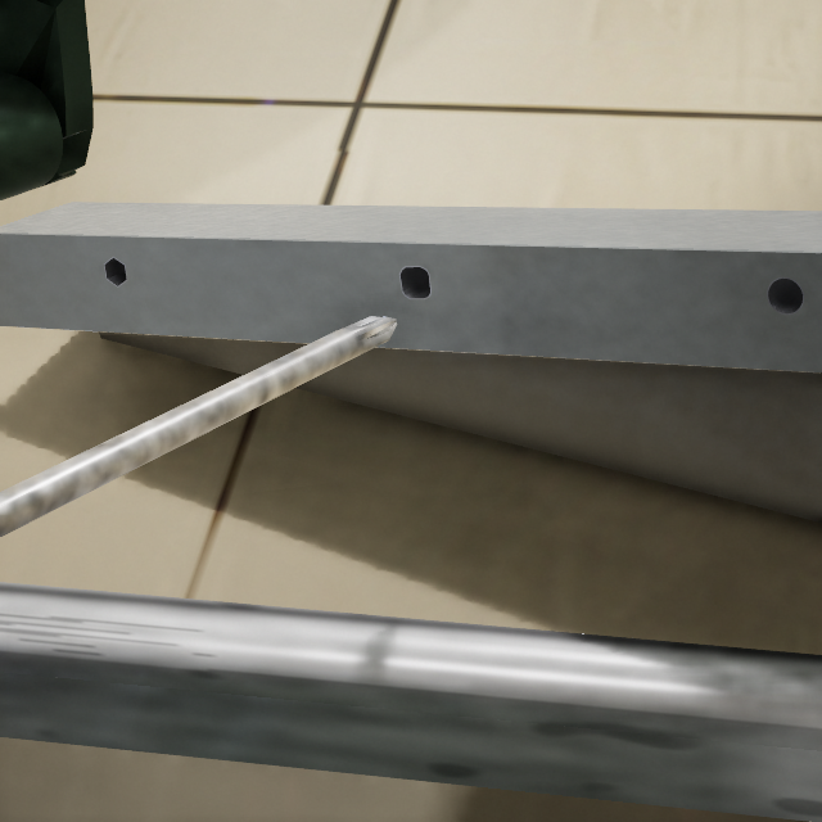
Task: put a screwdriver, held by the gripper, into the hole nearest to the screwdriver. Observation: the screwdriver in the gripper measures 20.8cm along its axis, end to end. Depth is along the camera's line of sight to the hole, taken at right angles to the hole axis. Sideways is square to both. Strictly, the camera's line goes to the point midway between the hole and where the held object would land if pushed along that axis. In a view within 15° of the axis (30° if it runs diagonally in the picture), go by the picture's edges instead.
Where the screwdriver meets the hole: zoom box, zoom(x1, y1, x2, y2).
zoom(300, 220, 480, 400)
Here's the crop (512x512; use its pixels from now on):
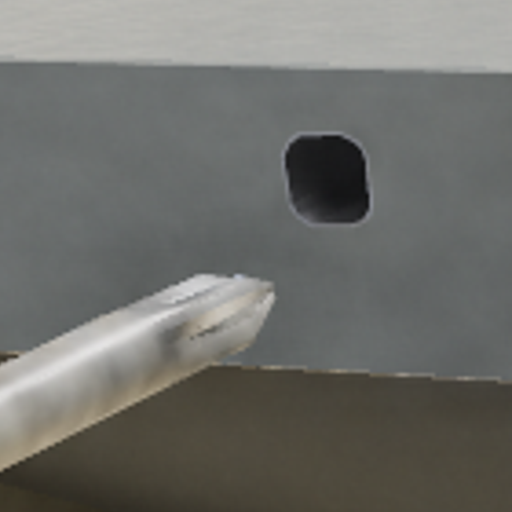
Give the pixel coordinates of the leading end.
(266, 290)
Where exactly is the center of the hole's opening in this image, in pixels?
(328, 179)
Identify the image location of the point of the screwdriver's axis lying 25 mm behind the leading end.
(47, 397)
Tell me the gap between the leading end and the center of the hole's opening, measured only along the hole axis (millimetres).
11.8 mm
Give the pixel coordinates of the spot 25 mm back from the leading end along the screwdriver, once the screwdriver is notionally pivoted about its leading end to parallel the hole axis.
(46, 404)
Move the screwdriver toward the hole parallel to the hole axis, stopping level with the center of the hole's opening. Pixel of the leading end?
(362, 241)
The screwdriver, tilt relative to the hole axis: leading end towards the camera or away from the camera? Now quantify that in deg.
Away, 1°
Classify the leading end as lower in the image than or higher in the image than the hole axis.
Lower
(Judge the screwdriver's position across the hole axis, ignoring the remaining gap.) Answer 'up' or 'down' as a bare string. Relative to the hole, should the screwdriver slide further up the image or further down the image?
up
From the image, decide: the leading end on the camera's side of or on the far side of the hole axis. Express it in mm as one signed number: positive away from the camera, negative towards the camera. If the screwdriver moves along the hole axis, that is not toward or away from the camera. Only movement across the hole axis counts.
-0.2
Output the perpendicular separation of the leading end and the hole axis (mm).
4.5 mm
